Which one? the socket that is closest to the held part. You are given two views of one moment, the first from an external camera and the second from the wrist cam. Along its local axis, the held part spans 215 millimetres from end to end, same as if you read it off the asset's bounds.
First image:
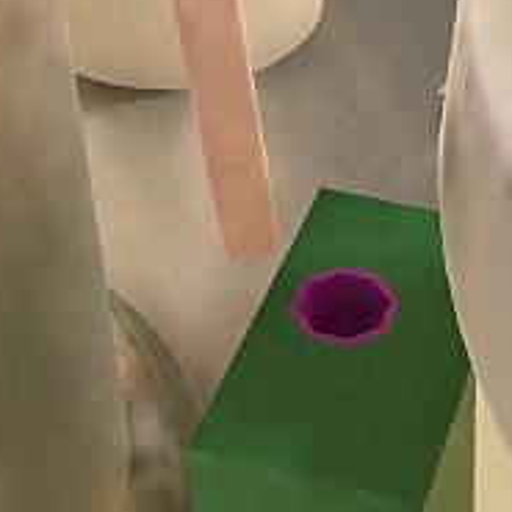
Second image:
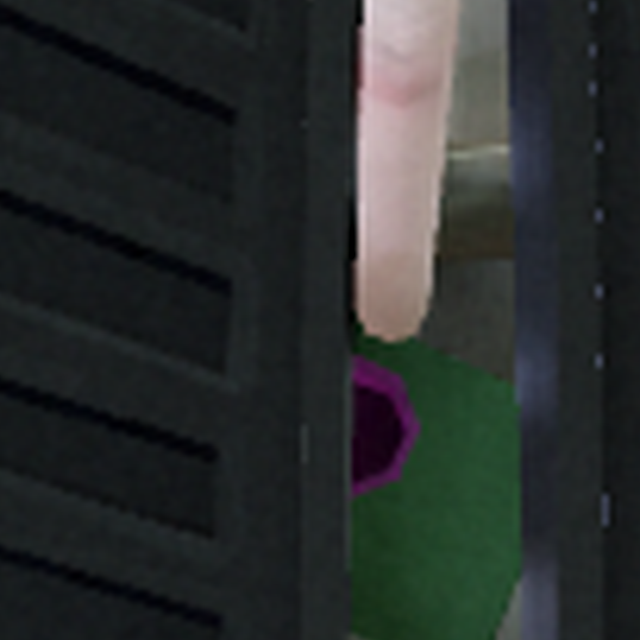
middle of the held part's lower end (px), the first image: [250, 244]
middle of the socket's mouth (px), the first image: [344, 305]
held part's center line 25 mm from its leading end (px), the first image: [212, 35]
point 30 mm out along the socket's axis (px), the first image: [337, 64]
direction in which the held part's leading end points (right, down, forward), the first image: [0.01, 0.71, 0.70]
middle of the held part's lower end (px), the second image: [391, 306]
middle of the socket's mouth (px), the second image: [349, 425]
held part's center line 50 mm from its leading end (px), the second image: [395, 208]
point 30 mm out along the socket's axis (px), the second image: [343, 410]
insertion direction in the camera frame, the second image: [0.05, 0.25, 0.97]
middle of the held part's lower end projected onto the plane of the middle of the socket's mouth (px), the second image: [391, 311]
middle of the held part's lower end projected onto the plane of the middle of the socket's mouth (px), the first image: [254, 288]
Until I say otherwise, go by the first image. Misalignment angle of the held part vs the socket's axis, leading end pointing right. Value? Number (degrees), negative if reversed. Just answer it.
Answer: 3.9
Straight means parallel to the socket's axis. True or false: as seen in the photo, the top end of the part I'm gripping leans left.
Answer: True
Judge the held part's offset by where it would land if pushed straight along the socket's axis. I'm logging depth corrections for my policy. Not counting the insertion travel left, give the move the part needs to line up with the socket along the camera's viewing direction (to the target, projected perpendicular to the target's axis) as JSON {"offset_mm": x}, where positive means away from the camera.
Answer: {"offset_mm": -3.2}
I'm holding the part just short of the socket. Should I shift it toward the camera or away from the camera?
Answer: I should shift it toward the camera.
